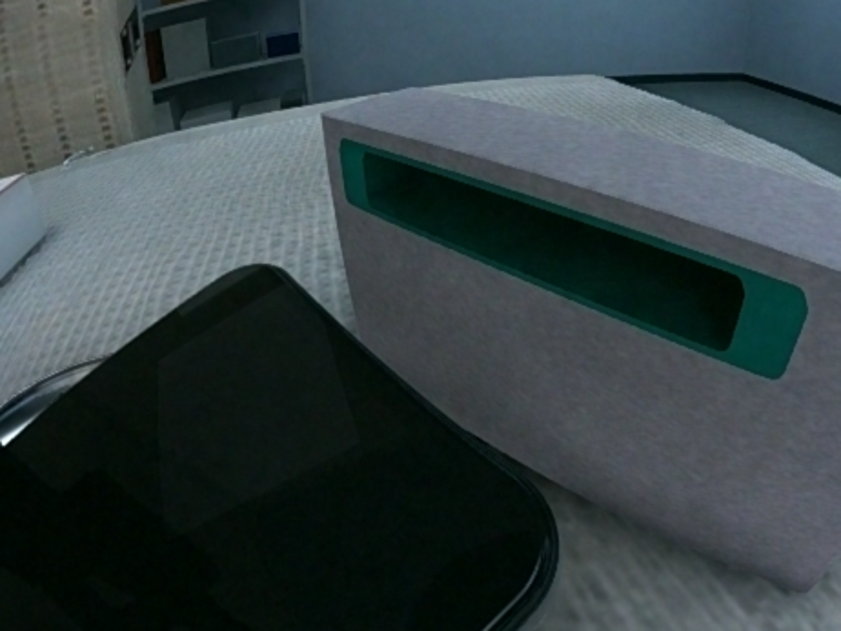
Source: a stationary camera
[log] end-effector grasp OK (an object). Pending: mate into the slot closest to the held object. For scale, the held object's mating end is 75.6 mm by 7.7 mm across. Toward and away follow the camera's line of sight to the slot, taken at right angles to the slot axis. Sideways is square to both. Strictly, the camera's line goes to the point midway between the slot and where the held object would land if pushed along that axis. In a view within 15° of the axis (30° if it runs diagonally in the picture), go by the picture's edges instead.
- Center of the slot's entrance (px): [509, 233]
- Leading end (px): [376, 361]
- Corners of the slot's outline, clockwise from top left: [361, 149], [749, 279], [727, 355], [368, 207]
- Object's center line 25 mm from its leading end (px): [234, 477]
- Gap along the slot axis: 32.9 mm
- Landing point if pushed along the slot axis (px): [522, 259]
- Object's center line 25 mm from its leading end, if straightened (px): [226, 470]

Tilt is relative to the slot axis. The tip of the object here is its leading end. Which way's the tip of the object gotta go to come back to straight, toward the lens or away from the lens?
Away

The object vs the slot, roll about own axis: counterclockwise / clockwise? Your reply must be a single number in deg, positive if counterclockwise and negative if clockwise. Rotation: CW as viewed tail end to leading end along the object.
1

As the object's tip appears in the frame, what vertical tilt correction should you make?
Tip tilted down

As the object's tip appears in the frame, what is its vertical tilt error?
Tip tilted up

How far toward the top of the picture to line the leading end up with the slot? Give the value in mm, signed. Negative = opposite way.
5.0

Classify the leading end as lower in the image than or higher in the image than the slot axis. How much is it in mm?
5.0 mm lower
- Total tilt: 13°
